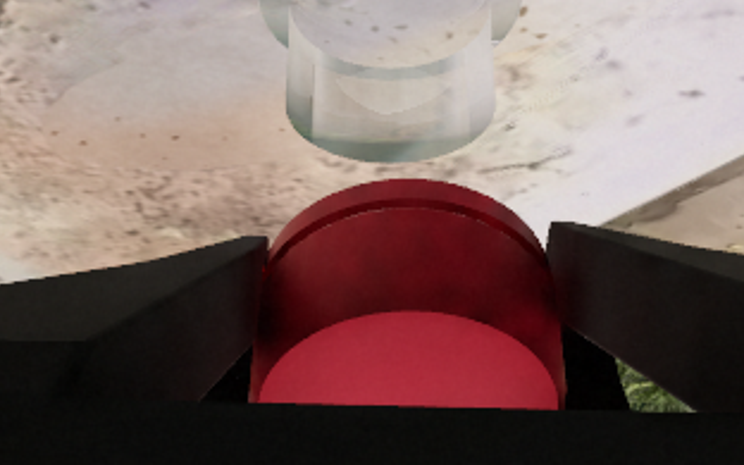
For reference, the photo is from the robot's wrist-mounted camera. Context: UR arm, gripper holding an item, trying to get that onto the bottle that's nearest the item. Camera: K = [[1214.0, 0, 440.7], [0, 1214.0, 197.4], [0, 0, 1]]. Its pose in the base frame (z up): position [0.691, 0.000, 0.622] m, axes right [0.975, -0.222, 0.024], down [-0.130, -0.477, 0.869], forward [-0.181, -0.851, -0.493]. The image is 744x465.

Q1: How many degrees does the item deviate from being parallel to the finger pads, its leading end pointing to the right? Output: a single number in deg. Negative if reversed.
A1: -0.2
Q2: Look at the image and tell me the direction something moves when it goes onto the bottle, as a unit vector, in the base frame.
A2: [0.00, 0.00, -1.00]
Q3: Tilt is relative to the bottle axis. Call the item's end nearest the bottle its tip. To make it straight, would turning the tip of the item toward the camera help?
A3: Yes
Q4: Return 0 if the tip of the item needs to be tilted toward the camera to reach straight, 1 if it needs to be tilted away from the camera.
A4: 0
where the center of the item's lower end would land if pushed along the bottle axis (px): x=404, y=108
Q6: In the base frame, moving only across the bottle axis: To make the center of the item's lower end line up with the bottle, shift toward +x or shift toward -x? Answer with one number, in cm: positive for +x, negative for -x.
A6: -0.2
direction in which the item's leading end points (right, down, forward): [-0.03, -0.64, 0.76]
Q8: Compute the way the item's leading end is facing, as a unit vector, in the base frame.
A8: [-0.08, -0.34, -0.94]
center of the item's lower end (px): x=406, y=290
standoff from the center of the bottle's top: 2.4 cm
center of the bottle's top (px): x=391, y=109
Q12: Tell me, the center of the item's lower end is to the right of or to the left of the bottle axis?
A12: right
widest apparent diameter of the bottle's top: 211 px
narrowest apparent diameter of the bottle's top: 117 px
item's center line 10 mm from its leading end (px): x=407, y=358
